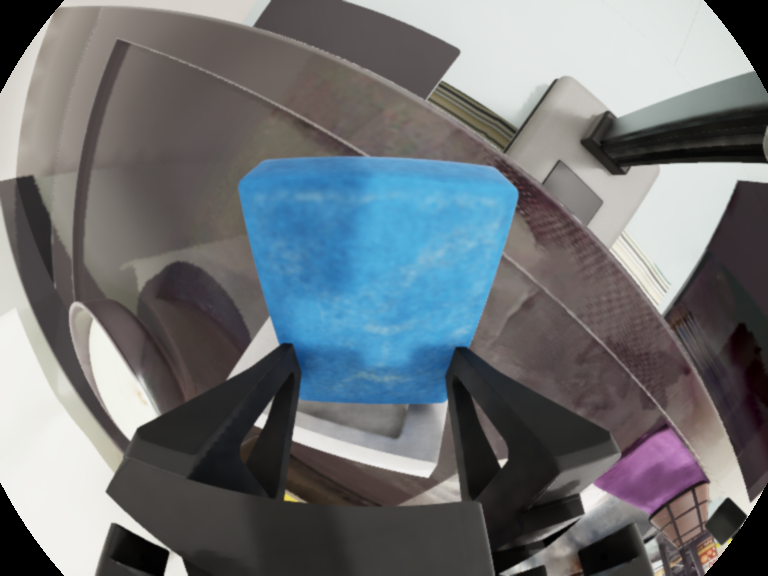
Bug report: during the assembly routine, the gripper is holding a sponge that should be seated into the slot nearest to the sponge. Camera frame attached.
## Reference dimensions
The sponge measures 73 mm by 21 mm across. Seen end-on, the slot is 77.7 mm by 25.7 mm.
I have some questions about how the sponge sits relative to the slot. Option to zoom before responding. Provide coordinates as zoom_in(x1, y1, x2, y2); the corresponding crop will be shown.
zoom_in(150, 160, 520, 530)
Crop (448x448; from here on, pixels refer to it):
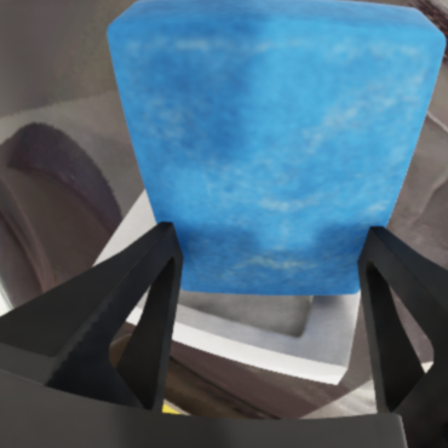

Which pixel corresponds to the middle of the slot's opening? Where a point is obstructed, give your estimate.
(220, 289)

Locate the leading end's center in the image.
(269, 275)

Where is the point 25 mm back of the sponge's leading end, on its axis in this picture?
(270, 240)

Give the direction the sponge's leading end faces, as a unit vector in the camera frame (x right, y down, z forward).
[-0.04, 0.76, 0.65]

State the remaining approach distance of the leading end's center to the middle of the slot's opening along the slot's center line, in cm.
0.75 cm

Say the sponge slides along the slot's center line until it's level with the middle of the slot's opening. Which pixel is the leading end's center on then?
(270, 283)

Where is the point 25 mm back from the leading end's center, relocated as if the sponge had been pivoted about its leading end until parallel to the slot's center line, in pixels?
(269, 240)

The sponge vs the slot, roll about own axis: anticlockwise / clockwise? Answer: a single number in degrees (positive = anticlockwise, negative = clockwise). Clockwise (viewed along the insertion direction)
15

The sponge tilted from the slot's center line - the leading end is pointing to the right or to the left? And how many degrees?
1 degree left

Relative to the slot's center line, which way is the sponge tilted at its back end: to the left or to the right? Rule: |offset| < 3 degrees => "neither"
neither

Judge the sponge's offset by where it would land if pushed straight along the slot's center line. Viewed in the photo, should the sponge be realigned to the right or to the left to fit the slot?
Left
